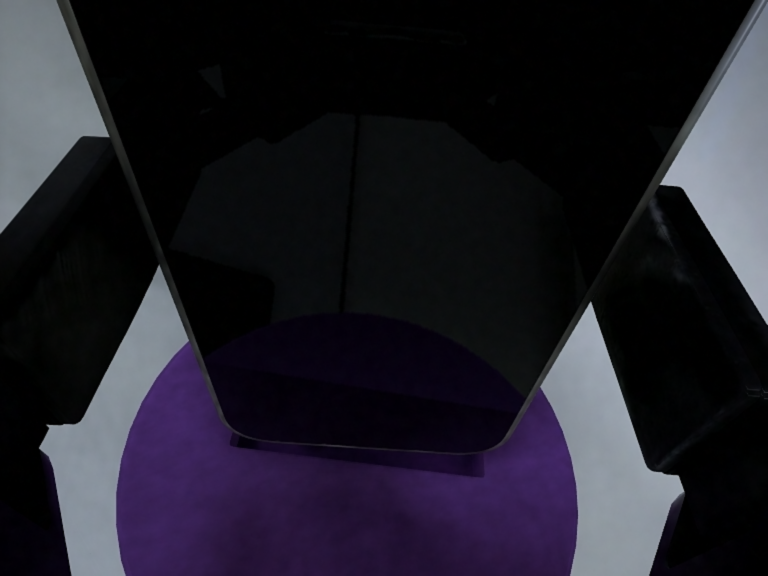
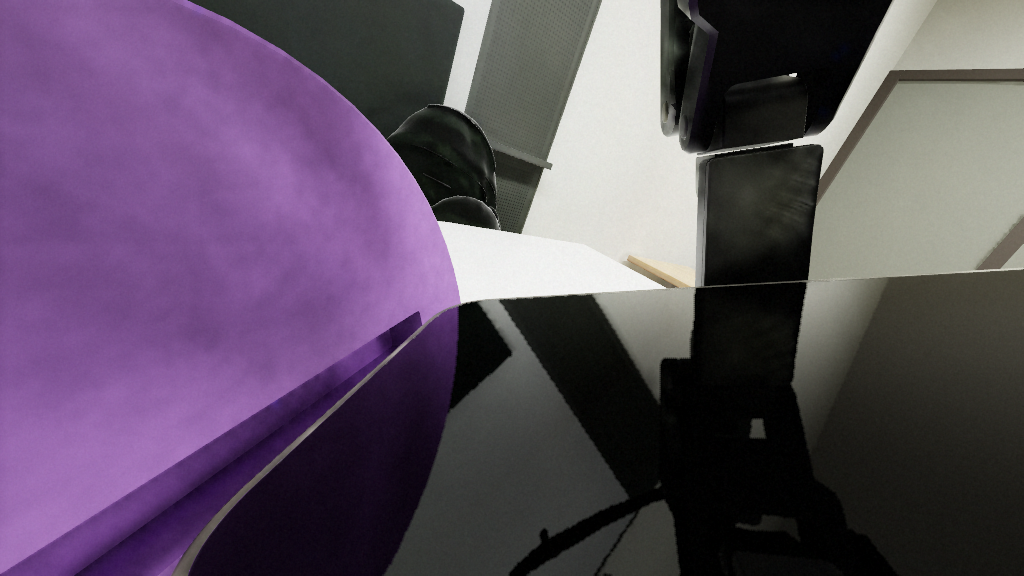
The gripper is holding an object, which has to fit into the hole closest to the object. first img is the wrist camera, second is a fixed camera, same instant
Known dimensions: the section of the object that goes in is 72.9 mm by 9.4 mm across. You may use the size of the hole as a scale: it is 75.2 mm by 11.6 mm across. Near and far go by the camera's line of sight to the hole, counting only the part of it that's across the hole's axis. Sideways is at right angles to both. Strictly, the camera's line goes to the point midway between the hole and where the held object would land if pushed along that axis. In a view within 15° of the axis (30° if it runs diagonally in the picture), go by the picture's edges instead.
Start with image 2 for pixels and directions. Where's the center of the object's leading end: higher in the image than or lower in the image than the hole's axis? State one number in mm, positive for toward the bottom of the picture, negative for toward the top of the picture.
-2.5
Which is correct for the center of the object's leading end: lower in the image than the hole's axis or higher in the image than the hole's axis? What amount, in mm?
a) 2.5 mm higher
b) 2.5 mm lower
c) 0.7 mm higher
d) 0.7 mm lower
a
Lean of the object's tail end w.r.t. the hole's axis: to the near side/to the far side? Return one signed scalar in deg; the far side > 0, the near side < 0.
+3
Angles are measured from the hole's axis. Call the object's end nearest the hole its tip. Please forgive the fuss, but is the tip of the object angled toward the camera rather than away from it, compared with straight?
Yes
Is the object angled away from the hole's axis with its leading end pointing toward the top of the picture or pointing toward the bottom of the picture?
down
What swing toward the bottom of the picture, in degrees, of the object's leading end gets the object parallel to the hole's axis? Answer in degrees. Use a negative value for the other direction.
-2
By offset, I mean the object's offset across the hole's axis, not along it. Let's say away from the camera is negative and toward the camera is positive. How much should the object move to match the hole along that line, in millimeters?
-1.9 mm
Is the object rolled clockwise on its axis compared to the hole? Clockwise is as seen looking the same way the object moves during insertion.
no
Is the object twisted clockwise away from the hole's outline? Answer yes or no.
No
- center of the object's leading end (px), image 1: [364, 433]
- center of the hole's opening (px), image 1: [360, 443]
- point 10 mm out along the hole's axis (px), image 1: [364, 428]
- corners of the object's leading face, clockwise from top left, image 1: [258, 410], [472, 425], [475, 457], [251, 442]
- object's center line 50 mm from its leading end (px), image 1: [374, 321]
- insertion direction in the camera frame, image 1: [-0.14, 0.65, 0.74]
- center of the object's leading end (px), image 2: [376, 392]
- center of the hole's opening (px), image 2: [322, 402]
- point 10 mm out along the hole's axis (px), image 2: [364, 406]
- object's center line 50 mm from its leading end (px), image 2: [677, 395]
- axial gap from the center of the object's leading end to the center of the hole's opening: 13.5 mm
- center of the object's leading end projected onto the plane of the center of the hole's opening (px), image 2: [317, 389]
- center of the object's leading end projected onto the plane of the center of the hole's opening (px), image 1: [359, 453]
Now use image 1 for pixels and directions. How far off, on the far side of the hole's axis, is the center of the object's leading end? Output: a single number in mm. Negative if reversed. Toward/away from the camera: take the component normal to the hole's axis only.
-3.1
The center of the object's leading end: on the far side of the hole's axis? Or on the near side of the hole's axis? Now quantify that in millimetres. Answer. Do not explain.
near side, 3.1 mm
